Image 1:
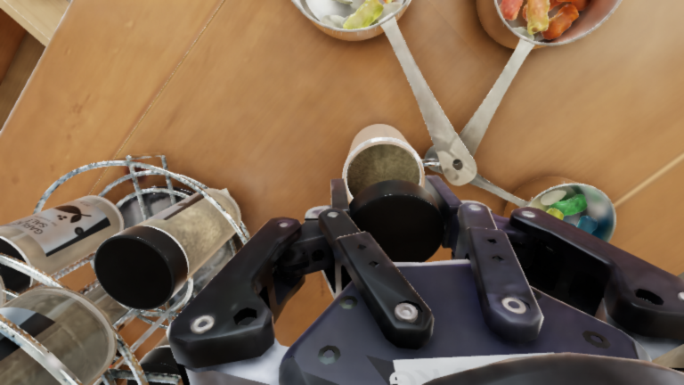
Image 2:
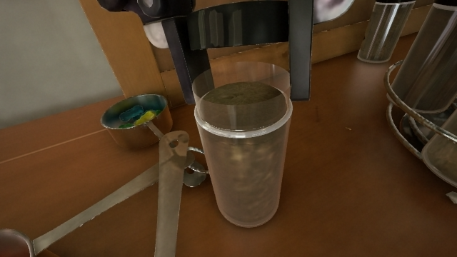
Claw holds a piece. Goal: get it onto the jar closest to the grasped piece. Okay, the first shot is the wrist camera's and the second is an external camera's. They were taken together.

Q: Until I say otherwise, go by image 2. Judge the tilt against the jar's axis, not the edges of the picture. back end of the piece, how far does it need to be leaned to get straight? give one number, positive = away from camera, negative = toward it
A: -15°

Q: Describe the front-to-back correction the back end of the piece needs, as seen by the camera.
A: Leaning toward the camera

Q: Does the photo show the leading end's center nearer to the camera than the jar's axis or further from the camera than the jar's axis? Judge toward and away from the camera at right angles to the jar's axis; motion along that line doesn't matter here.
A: Further

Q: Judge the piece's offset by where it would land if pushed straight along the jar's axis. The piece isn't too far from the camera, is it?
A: Yes, it is.
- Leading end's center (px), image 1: (391, 219)
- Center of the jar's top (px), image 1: (383, 179)
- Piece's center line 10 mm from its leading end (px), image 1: (394, 233)
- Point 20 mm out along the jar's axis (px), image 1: (384, 190)
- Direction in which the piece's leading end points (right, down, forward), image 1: [0.00, -0.52, 0.85]
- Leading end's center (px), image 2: (241, 45)
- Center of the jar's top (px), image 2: (241, 100)
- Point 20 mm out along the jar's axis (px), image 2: (239, 53)
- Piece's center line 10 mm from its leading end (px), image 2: (240, 19)
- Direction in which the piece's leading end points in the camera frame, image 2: [0.08, 0.91, 0.40]
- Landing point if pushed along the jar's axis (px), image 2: (243, 84)
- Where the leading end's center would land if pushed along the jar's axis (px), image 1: (388, 206)
